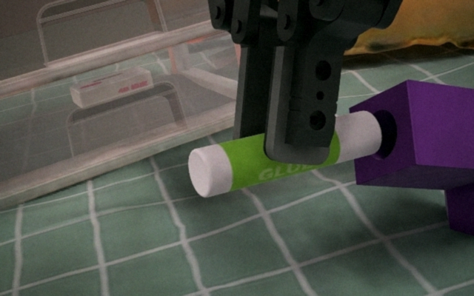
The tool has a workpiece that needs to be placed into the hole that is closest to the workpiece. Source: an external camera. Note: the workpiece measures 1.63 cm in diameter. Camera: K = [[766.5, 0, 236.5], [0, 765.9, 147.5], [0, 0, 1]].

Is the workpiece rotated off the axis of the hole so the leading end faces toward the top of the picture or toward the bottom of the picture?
up
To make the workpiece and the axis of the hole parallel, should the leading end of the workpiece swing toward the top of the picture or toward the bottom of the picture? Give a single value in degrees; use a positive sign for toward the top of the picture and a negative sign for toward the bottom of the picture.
-16
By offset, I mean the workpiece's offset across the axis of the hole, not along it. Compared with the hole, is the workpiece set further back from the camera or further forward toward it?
Further back
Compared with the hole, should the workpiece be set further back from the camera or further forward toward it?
Further forward
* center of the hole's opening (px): (380, 134)
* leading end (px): (368, 132)
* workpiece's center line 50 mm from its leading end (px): (250, 161)
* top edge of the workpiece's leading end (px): (365, 110)
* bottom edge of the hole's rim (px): (378, 159)
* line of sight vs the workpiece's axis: 54°
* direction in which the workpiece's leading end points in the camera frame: [0.87, -0.21, 0.44]
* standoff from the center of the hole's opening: 3.3 mm
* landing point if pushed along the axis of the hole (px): (375, 132)
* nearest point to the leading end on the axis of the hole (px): (373, 133)
